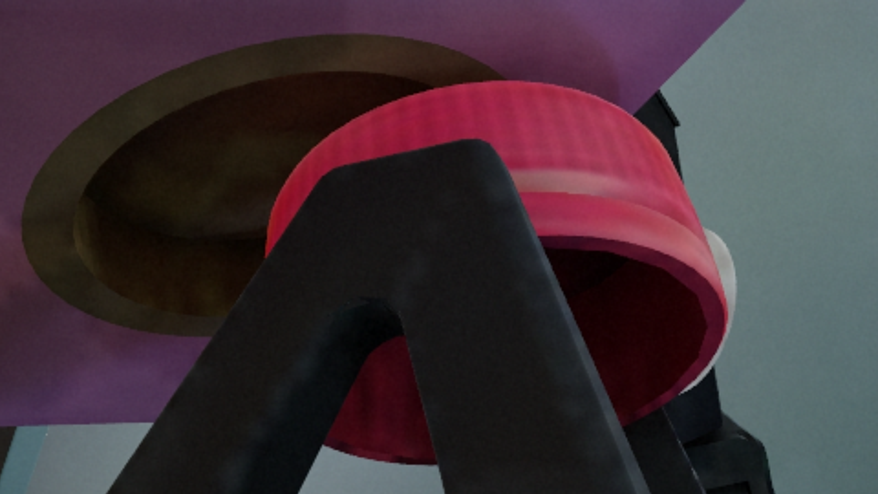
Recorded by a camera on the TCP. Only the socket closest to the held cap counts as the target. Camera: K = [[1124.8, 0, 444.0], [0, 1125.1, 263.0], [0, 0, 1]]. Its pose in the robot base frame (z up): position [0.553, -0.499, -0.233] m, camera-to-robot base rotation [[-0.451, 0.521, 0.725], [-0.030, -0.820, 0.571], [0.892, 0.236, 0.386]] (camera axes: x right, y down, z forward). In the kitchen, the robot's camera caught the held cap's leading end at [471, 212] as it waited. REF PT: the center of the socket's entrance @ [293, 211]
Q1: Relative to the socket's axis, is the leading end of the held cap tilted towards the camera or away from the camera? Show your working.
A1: Leading end at [471, 212]
10 mm back along its center line: [486, 297]
If it were straight, that would be at [500, 299]
The difference has a component of 4.7 px towards the camera
At about 4.62 px/mm, that's 4.7 / 4.62 = 1.0 mm
Its back end leans asin(1.0 / 10) = 6° that way, so its leading end points away from the camera
Final answer: Away

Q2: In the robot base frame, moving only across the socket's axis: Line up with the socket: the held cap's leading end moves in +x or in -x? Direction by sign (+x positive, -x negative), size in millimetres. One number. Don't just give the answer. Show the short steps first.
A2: Move right ≈ -17.0 mm, along [-0.55, 0.23, 0.80]
Move away from the camera ≈ 0.3 mm, along [0.83, 0.13, 0.54]
x: -17.0 × -0.55 + 0.3 × 0.83 = 9.6 mm
Final answer: 9.6

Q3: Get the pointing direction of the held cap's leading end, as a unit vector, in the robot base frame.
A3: [0.03, 1.00, -0.09]

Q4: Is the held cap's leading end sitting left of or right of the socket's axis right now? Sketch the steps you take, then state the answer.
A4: Leading end at [471, 212], socket at [293, 211]
Gap along the axis ≈ 6.1 mm
Pushed straight in, it lands at [454, 162]
Its miss has a component of 168.4 px right
Scale that way ≈ 9.91 px/mm
Offset = 168.4 / 9.91 = 17.0 mm
Final answer: Right

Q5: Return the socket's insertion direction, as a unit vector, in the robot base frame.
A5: [0.02, 0.97, -0.26]

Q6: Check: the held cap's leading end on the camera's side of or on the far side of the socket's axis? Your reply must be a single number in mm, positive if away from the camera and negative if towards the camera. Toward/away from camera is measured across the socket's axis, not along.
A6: -0.3
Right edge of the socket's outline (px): [494, 152]
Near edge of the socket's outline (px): [238, 85]
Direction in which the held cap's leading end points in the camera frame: [-0.12, -0.82, 0.55]
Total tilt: 10 degrees
